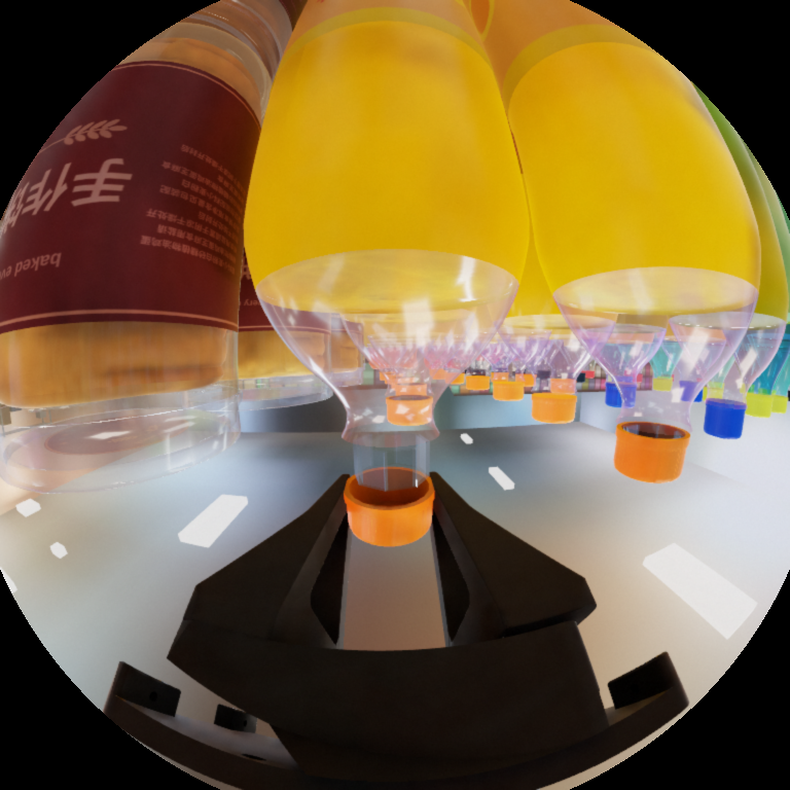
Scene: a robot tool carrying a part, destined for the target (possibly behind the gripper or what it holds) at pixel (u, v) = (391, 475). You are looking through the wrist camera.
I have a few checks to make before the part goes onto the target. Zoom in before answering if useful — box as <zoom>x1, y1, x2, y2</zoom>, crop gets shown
<zoom>330, 420, 470, 560</zoom>
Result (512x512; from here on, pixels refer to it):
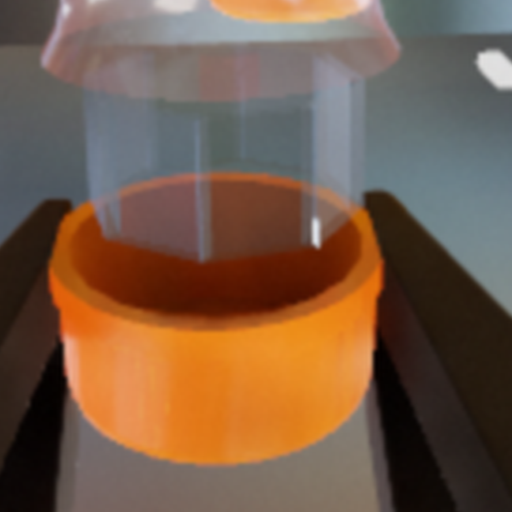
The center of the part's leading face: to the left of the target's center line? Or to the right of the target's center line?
left
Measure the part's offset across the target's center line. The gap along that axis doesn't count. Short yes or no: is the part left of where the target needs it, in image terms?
Yes
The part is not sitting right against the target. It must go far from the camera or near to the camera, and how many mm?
Far from the camera, by 2.3 mm.
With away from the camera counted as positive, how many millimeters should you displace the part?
2.3 mm
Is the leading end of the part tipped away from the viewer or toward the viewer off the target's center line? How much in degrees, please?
toward, 4 degrees
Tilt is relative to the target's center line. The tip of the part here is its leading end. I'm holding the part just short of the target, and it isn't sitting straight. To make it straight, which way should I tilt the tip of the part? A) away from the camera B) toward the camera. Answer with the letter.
A
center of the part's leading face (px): (215, 241)
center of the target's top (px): (224, 204)
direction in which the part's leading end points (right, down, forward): [-0.02, -0.98, -0.19]
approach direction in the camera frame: [-0.02, -0.99, -0.12]
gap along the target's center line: 0.0028 m
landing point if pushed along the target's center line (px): (214, 213)
